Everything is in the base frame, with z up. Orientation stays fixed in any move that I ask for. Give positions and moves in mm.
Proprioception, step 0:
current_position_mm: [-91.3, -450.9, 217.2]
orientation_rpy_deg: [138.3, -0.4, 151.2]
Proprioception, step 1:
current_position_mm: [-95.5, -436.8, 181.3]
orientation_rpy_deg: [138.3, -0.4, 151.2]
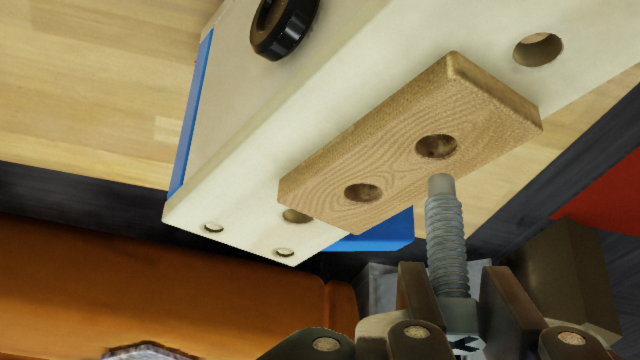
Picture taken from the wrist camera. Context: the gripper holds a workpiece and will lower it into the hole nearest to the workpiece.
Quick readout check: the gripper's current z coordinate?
181.3

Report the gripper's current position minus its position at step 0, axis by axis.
[-4.2, 14.1, -35.9]

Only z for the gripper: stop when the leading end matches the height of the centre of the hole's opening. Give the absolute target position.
[-95.5, -436.8, 170.1]

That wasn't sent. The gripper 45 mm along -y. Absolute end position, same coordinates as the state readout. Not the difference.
[-95.5, -481.8, 181.3]

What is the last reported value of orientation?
[138.3, -0.4, 151.2]
